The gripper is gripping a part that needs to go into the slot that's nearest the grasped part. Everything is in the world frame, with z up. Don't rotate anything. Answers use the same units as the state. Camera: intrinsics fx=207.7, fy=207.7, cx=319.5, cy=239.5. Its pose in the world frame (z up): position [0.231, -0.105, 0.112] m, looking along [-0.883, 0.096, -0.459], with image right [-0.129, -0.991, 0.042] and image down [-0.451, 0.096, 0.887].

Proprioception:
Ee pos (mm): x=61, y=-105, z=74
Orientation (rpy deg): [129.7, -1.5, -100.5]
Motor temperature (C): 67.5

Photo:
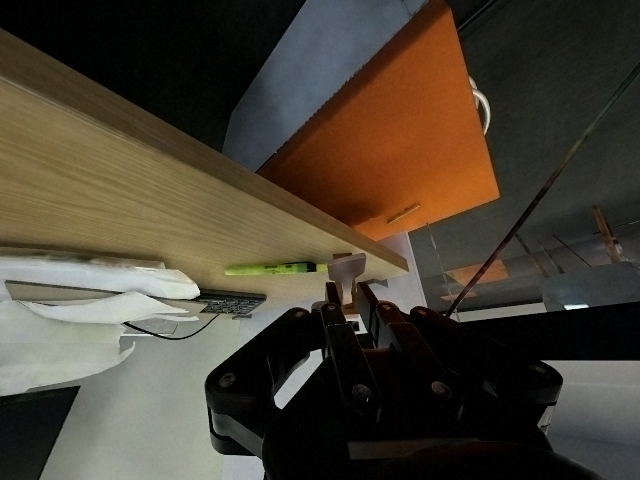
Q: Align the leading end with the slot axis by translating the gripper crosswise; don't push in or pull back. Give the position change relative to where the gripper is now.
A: x=0, y=-2, z=4
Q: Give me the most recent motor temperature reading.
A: 67.5 C
